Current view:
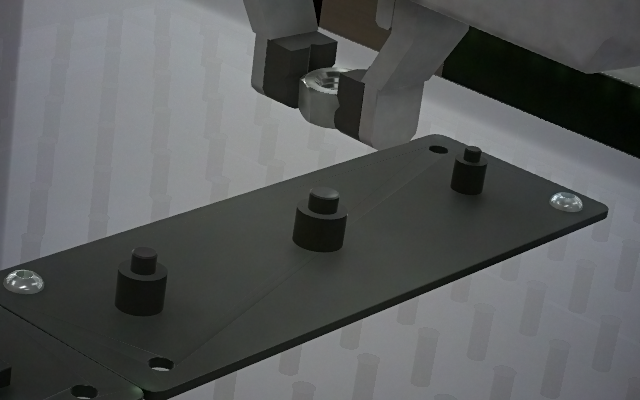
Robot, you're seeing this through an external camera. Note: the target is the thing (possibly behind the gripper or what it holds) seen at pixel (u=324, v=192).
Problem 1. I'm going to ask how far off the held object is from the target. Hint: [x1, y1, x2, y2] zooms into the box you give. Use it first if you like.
[240, 80, 420, 260]
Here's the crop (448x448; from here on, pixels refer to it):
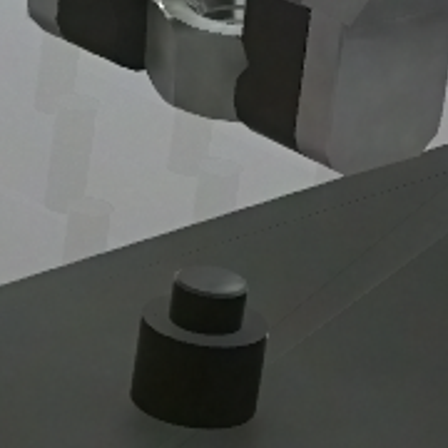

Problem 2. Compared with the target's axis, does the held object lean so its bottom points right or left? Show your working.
Bottom at [239, 87]
10 mm back along its center line: [244, 3]
If it were straight, that would be at [252, 2]
The difference has a component of 7.2 px left
At about 9.19 px/mm, that's 7.2 / 9.19 = 0.8 mm
Its rear end leans asin(0.8 / 10) = 5° that way, so its bottom points right
So: Right

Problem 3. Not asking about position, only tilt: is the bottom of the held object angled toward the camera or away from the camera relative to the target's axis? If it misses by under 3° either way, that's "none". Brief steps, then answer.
If it were straight, the held object would be seen about 69° from end-on
It's seen about 65° from end-on
Its rear end leans 69 - 65 = 4° toward the camera, so its bottom points away from the camera
So: Away

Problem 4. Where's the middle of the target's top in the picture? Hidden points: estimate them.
[211, 279]

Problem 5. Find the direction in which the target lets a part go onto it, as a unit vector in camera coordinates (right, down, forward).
[-0.14, 0.91, 0.39]

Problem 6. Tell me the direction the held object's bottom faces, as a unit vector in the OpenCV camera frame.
[-0.05, 0.89, 0.45]

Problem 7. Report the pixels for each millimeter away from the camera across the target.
3.5

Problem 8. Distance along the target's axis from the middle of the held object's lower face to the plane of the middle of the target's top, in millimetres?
23.4 mm

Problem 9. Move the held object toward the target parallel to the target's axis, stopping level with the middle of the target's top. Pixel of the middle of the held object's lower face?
[210, 282]
